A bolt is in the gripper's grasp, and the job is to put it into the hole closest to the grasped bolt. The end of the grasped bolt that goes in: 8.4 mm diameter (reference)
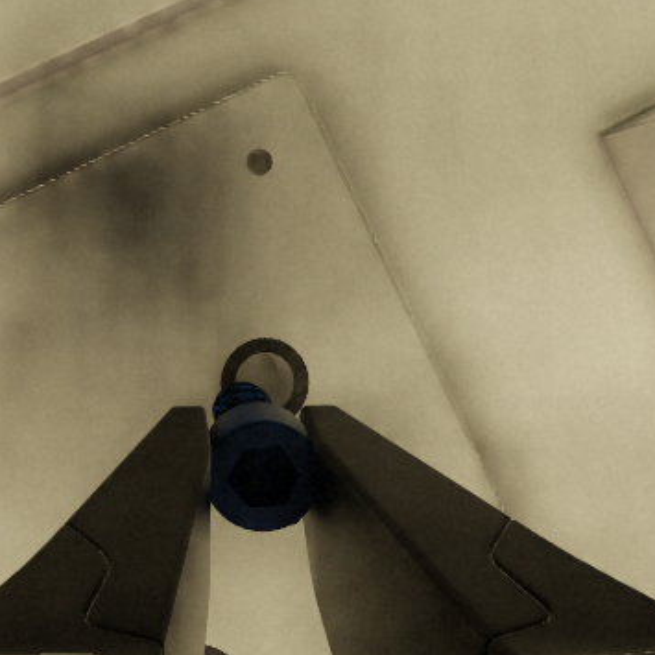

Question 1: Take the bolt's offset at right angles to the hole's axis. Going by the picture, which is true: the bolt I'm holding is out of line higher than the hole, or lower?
lower

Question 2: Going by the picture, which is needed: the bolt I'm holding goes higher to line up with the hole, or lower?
higher

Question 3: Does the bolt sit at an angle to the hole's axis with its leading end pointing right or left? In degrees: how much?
Right, 6.8°

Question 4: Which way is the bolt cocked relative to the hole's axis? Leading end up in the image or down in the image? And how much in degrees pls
Up, 7.2°

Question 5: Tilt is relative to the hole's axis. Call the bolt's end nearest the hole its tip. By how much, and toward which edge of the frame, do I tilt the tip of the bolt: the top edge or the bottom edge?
7.2° toward the bottom edge

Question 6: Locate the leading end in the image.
(241, 409)

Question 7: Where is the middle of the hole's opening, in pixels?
(265, 383)

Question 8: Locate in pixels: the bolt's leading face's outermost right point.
(271, 410)

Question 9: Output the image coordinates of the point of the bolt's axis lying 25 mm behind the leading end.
(258, 464)

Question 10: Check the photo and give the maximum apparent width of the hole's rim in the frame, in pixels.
61 px

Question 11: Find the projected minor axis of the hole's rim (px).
59 px

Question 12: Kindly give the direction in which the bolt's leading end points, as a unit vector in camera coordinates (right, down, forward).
[0.00, -0.12, 0.99]

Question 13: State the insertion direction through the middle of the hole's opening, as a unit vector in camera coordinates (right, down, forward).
[-0.12, 0.01, 0.99]

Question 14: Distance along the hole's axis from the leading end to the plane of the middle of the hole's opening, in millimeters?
Unclear from nearly end-on: probably 0 to 9 mm. A side view would help.

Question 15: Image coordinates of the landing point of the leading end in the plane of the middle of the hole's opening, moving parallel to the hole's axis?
(236, 406)
